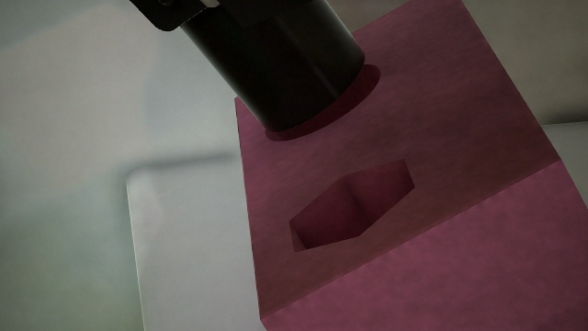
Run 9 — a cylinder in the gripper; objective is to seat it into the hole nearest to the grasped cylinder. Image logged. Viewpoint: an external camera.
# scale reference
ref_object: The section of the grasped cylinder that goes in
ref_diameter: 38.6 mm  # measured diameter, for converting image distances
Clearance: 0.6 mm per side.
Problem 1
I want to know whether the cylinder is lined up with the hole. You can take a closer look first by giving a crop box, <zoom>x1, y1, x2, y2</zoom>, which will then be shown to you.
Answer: <zoom>220, 0, 430, 210</zoom>
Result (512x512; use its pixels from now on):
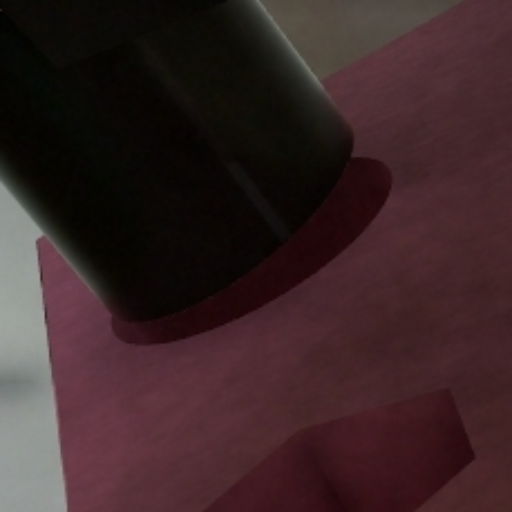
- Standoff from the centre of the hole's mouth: 4.6 mm
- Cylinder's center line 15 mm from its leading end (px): (159,128)
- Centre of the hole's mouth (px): (250,249)
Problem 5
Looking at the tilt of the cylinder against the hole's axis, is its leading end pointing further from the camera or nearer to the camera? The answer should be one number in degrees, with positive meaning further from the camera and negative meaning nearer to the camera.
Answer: 2
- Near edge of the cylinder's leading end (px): (258,266)
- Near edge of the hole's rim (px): (278,297)
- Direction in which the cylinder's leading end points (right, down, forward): [0.59, 0.72, 0.37]
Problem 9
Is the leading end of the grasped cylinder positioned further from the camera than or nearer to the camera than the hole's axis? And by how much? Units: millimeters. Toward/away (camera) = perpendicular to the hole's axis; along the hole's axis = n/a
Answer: Further, 0.5 mm
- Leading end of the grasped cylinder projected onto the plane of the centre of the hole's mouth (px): (248,249)
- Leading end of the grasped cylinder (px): (230,219)
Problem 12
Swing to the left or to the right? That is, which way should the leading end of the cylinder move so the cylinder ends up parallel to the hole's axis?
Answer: Left
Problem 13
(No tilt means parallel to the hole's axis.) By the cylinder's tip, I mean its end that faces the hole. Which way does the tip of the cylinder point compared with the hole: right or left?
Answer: Right
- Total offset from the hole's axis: 0.6 mm
